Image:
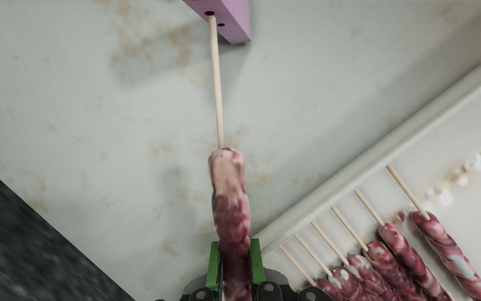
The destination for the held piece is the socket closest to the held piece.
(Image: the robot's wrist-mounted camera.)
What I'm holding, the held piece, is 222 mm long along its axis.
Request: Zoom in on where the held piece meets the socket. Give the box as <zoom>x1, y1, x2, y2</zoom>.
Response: <zoom>160, 0, 260, 100</zoom>
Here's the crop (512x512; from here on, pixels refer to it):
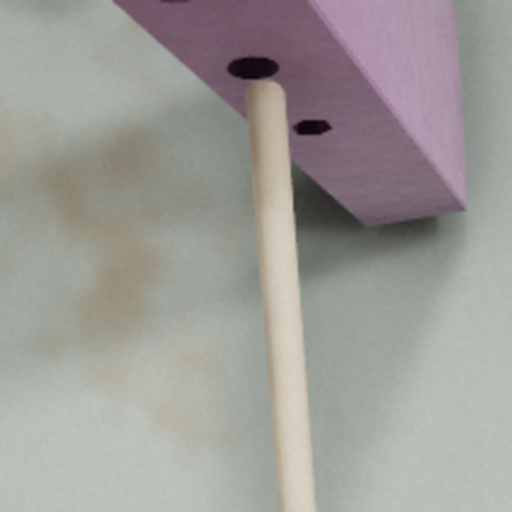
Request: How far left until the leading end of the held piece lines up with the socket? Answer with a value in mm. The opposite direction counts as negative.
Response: 1
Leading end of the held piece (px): [264, 87]
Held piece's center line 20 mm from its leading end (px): [283, 287]
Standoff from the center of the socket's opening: 2 mm
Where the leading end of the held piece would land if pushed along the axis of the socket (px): [262, 61]
